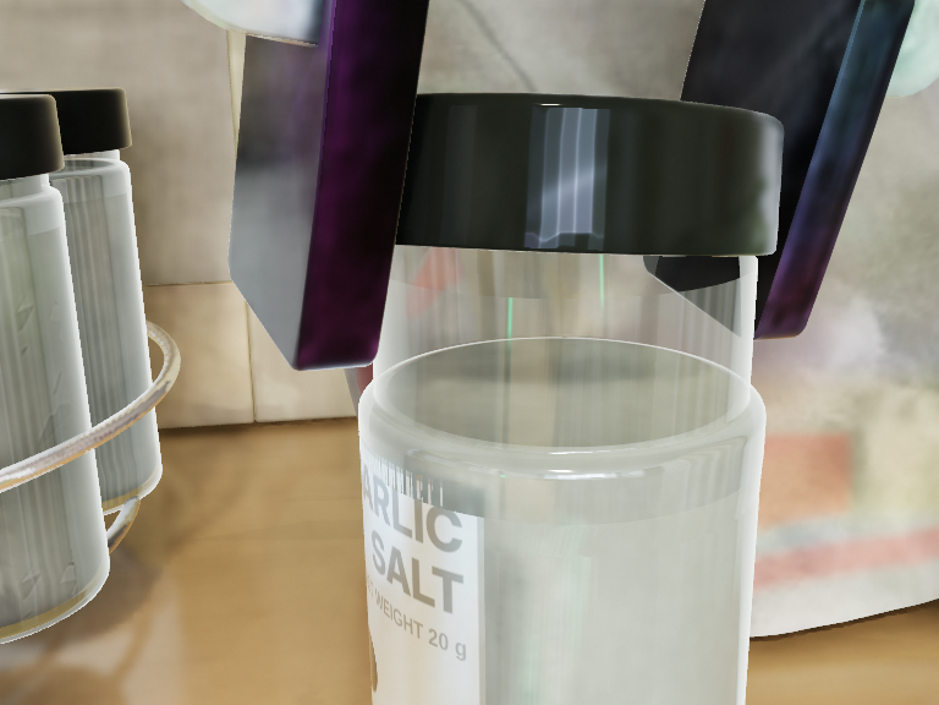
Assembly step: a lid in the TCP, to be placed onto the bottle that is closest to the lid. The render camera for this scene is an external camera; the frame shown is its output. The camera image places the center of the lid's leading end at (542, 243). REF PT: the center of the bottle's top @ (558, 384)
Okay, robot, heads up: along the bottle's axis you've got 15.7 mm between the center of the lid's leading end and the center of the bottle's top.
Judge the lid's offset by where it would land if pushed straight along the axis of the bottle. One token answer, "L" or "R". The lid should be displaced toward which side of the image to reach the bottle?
R
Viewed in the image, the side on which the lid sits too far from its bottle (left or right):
Left
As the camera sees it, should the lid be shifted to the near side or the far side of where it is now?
the far side
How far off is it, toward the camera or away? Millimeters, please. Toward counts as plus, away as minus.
+2.6 mm
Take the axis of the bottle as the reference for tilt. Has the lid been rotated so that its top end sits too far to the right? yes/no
yes
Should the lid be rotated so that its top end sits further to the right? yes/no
no
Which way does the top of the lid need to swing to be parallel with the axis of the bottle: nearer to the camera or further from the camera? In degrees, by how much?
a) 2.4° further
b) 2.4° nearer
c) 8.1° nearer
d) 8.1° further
c
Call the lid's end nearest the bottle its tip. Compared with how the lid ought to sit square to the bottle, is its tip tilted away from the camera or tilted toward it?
Toward it
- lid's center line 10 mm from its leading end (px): (546, 141)
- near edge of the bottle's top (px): (560, 459)
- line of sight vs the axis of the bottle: 72.1°
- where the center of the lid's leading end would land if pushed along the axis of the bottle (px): (541, 391)
